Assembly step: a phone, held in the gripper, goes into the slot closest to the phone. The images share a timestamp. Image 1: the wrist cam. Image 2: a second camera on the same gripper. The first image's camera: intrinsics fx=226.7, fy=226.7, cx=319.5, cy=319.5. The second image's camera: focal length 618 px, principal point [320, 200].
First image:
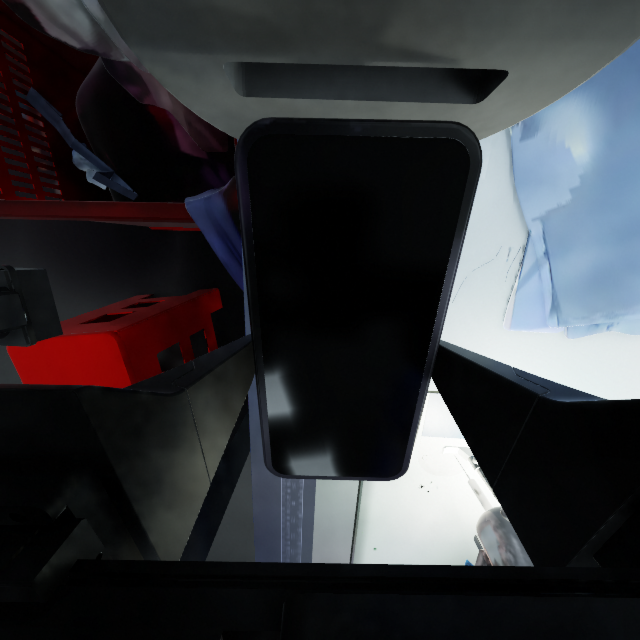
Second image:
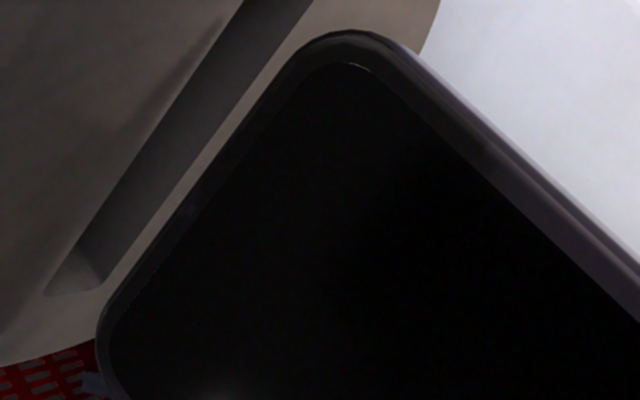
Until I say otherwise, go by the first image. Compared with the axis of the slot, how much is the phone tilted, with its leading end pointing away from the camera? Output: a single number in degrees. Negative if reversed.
-6
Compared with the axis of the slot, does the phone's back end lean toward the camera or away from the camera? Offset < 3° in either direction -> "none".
Away
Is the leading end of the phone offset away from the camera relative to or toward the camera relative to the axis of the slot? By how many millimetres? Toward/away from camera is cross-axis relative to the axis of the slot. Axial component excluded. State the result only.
Toward, 1.7 mm
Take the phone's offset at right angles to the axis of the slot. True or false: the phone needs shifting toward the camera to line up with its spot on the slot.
False
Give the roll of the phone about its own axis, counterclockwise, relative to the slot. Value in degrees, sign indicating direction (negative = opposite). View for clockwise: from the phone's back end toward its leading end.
-1
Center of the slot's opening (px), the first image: [361, 84]
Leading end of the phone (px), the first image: [358, 124]
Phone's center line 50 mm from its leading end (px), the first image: [348, 279]
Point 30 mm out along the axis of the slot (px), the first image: [354, 191]
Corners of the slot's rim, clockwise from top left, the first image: [219, 61], [514, 69], [479, 104], [238, 96]
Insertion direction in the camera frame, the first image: [0.04, -0.96, -0.26]
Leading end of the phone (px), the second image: [203, 190]
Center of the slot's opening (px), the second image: [176, 144]
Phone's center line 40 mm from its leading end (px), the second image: [362, 370]
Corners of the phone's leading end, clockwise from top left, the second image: [303, 28], [335, 40], [129, 307], [86, 321]
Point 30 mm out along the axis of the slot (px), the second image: [273, 271]
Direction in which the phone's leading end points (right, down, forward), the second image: [-0.67, -0.70, 0.26]
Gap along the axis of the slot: 11.2 mm
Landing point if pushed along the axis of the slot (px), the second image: [169, 145]
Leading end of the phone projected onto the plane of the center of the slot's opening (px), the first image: [361, 80]
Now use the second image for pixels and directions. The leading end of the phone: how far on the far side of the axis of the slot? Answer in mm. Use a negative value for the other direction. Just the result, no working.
-1.3
